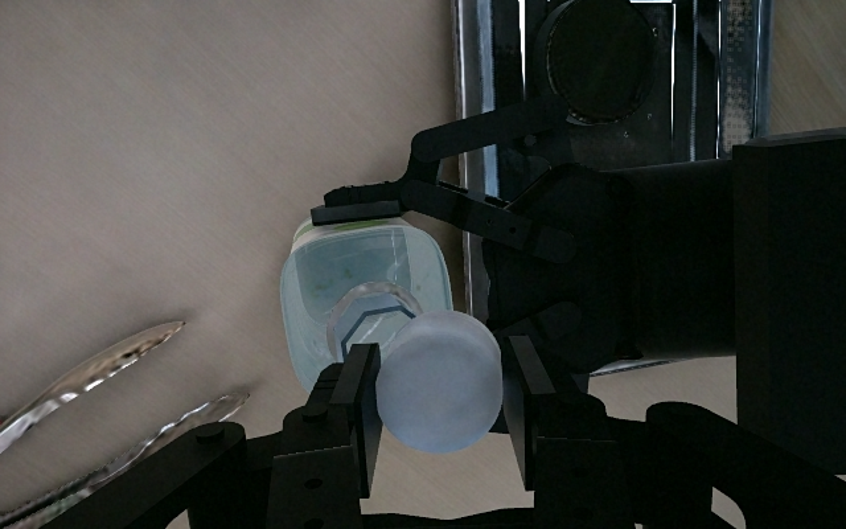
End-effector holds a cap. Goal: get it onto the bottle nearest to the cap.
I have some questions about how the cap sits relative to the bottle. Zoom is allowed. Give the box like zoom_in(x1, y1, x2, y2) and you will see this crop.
zoom_in(280, 190, 580, 490)
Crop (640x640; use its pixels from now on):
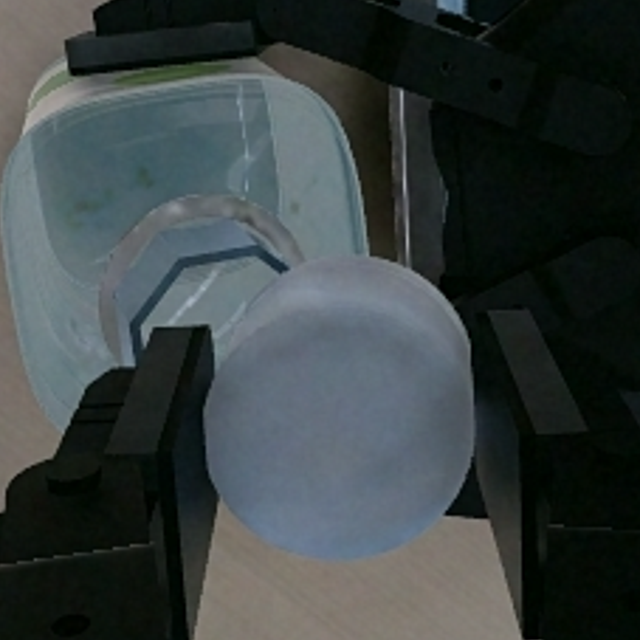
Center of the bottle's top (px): [231, 344]
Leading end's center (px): [348, 373]
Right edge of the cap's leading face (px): [473, 375]
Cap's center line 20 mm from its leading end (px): [352, 438]
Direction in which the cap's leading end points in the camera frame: [0.01, -0.21, 0.98]
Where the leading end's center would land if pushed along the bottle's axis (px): [329, 353]

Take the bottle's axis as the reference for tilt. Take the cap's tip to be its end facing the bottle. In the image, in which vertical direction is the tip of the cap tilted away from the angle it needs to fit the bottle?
Up

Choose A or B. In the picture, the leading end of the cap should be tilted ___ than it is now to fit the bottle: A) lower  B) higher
A

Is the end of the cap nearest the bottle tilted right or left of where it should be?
right

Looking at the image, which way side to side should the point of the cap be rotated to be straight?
Left

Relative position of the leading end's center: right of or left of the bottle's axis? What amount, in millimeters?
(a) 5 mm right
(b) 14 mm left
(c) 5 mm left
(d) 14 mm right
d

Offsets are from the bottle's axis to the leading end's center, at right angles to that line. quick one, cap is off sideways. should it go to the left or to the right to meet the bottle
to the left

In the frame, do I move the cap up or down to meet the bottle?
up

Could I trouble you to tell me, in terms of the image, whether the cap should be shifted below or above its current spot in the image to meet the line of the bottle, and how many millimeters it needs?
Above, 2 mm
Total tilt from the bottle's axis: 16.5 degrees
